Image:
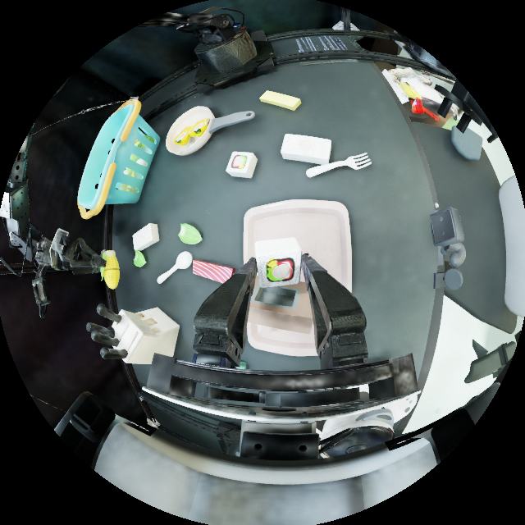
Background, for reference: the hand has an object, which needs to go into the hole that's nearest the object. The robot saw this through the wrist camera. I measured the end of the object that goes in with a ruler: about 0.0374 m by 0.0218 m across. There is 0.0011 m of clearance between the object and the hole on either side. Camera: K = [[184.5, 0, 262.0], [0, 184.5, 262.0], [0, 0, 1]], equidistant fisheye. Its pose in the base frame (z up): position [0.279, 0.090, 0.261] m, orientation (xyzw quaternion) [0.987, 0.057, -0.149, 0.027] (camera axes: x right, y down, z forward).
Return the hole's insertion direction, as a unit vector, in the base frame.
[0.00, -0.83, -0.55]
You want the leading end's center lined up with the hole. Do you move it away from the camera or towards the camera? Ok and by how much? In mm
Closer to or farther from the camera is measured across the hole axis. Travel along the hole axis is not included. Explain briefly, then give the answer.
Leading end at (278, 279), hole at (275, 295)
Gap along the axis ≈ 23.2 mm
Pushed straight in, it lands at (279, 296)
Its miss has a component of 1.1 px towards the camera
Scale that way ≈ 0.7 px/mm
Offset = 1.1 / 0.7 = 1.6 mm
Final answer: away, 1.6 mm
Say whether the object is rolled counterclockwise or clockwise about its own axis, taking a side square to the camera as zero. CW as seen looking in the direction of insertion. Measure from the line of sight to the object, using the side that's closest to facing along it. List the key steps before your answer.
Across its leading end, its midline runs from (259, 281) to (297, 277)
Square to the camera, that would run from (259, 280) to (297, 279)
So it's rolled about 8° counterclockwise
Final answer: counterclockwise
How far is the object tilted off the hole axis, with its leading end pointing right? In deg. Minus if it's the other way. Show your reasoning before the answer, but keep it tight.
Leading end at (278, 279)
30 mm back along its center line: (277, 253)
If it were straight, that would be at (277, 253)
The difference has a component of 0.3 px right
At about 1.17 px/mm, that's 0.3 / 1.17 = 0.3 mm
Its tail end leans asin(0.3 / 30) = 1° that way, so its leading end points left
Final answer: -1
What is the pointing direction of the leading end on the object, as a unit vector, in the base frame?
[0.00, -0.84, -0.54]
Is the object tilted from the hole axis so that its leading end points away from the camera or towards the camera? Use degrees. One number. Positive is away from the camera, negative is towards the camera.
-1
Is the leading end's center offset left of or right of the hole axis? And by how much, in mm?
right, 3.5 mm
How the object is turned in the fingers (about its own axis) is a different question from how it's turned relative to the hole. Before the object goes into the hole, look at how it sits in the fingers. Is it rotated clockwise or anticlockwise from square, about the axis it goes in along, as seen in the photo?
It's rotated anticlockwise from square.
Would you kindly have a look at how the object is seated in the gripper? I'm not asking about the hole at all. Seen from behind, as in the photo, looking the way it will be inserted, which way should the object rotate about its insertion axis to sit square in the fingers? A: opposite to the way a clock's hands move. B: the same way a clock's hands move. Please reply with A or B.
B
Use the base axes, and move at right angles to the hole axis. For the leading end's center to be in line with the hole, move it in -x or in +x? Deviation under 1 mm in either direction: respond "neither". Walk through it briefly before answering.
Move right ≈ -3.5 mm, along [0.96, 0.15, -0.23]
Move away from the camera ≈ 1.6 mm, along [-0.27, 0.53, -0.80]
x: -3.5 × 0.96 + 1.6 × -0.27 = -3.8 mm
Final answer: -x
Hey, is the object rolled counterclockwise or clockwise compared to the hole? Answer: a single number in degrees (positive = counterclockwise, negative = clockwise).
23
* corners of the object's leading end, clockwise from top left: (258, 274), (294, 270), (299, 284), (260, 289)
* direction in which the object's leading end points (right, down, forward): [0.07, 0.81, 0.58]
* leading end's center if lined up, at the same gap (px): (274, 278)
